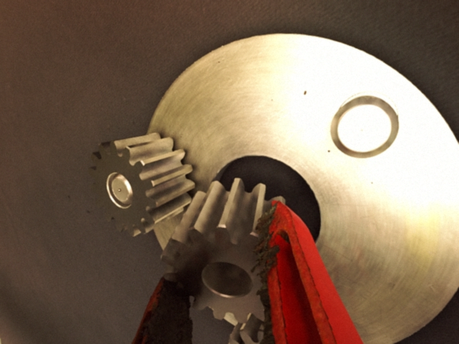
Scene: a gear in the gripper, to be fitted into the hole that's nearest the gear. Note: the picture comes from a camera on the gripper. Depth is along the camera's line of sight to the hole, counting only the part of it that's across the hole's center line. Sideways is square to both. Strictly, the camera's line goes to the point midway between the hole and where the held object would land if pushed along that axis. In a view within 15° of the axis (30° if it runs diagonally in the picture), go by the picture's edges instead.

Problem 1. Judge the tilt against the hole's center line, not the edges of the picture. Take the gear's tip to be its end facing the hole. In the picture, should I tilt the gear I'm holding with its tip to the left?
No
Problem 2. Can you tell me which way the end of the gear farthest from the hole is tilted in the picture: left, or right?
Right
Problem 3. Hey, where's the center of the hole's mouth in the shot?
(258, 213)
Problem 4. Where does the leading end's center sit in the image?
(240, 225)
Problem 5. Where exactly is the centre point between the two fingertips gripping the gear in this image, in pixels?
(229, 262)
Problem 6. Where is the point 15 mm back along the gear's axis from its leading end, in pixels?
(233, 254)
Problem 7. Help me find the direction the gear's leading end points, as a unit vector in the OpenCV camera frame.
[0.20, -0.48, 0.86]
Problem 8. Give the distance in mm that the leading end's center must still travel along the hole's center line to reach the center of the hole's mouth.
13.2 mm
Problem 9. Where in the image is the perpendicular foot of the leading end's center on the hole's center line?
(245, 227)
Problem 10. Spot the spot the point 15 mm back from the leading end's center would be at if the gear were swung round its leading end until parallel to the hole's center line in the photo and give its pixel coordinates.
(220, 244)
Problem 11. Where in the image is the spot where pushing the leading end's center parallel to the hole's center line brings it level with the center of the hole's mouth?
(253, 211)
